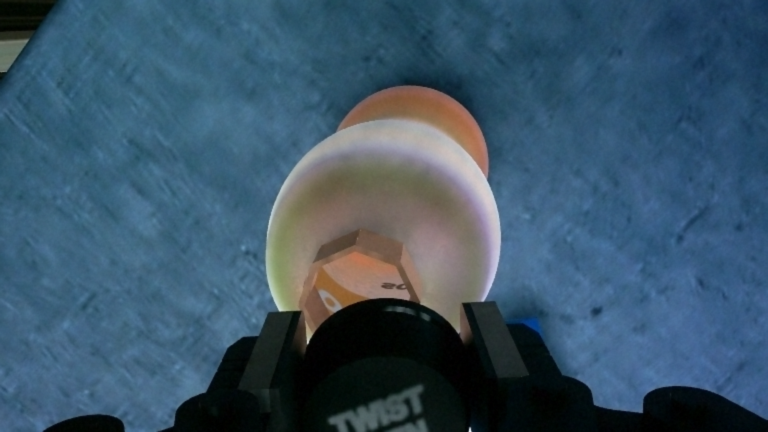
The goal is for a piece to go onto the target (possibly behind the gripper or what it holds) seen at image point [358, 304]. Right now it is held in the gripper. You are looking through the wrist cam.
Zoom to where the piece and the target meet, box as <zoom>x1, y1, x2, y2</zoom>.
<zoom>240, 122, 550, 432</zoom>
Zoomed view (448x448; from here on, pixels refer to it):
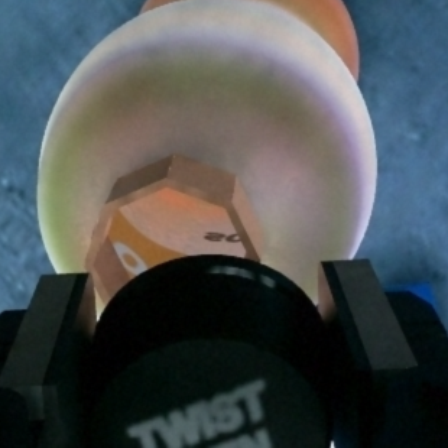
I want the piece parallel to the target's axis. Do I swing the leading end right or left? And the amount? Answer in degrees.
6.7° right
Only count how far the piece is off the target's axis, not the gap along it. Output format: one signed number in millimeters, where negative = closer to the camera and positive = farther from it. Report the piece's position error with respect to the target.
4.4
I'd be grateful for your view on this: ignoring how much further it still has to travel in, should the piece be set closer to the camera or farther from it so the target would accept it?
closer
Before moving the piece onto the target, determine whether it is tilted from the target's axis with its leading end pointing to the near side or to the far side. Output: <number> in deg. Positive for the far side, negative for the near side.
-7.5
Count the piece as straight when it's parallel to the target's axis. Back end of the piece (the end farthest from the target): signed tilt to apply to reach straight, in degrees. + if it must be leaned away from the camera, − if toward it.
-7.5°
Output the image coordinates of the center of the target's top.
(171, 263)
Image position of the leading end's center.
(210, 358)
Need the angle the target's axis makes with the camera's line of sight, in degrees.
22.2
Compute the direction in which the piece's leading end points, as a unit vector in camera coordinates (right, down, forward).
[-0.01, -0.40, 0.92]
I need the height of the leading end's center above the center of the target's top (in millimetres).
19.5
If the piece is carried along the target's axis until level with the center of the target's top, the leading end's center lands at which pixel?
(219, 301)
